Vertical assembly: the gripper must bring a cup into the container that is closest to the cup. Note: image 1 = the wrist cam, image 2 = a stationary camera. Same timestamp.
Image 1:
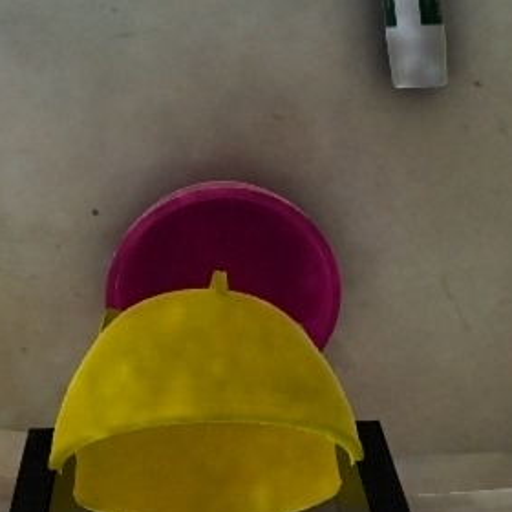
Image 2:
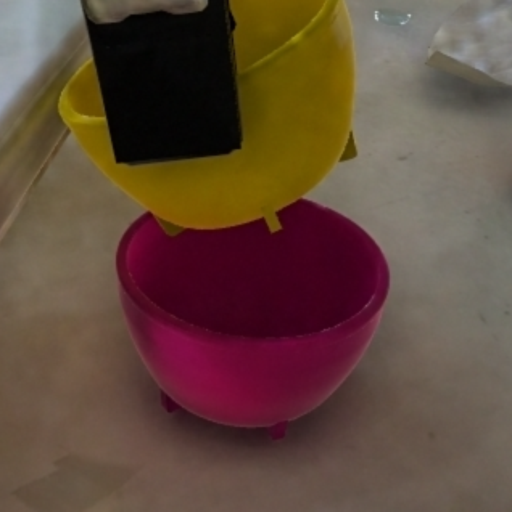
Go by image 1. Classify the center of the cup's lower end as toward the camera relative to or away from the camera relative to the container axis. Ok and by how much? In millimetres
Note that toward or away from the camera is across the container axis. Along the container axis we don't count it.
toward, 0.5 mm

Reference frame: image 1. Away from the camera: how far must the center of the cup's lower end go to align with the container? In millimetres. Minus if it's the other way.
0.5

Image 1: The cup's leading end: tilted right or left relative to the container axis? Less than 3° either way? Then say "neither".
neither

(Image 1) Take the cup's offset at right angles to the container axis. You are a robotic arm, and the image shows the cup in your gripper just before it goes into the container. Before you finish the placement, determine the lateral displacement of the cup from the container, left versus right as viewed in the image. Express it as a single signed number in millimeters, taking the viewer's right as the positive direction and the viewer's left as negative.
-6.1 mm

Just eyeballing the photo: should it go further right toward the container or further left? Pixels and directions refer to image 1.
It should go further right.

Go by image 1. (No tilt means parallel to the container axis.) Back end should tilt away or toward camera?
toward

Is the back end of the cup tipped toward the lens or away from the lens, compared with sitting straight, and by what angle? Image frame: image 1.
Away from the lens, 25°
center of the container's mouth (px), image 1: (224, 306)
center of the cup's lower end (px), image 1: (200, 337)
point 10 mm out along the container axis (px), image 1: (227, 325)
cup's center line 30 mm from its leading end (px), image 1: (206, 464)
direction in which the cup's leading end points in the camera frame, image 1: [-0.08, -0.76, 0.64]
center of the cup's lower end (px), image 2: (255, 181)
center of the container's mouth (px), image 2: (251, 254)
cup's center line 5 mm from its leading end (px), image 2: (247, 162)
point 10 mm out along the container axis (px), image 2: (255, 216)
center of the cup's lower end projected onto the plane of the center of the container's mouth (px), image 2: (250, 239)
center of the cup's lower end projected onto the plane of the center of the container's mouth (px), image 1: (199, 307)

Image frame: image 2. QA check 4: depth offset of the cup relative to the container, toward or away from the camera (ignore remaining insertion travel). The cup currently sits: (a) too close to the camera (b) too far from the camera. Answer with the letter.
b

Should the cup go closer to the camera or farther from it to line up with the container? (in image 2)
Closer
